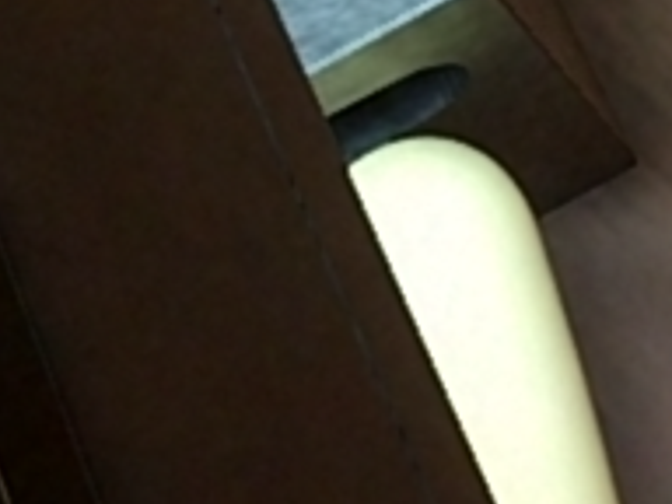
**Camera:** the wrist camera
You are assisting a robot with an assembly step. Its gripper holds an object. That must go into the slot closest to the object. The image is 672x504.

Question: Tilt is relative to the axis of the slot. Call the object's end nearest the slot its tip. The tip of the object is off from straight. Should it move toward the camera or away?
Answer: toward
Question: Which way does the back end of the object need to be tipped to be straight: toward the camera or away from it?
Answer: The back end needs to be tipped away from the camera.
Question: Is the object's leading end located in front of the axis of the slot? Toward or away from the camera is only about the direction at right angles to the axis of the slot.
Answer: no
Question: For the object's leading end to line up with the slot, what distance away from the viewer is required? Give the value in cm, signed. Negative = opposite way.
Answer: -0.64
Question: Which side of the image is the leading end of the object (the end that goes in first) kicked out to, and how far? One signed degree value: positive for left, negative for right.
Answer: -3°
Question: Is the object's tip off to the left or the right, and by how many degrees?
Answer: The right, 3°
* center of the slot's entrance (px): (352, 132)
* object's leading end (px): (380, 158)
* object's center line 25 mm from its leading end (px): (458, 396)
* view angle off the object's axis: 54°
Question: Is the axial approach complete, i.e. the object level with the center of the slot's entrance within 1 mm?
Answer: yes
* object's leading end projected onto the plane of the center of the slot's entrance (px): (379, 157)
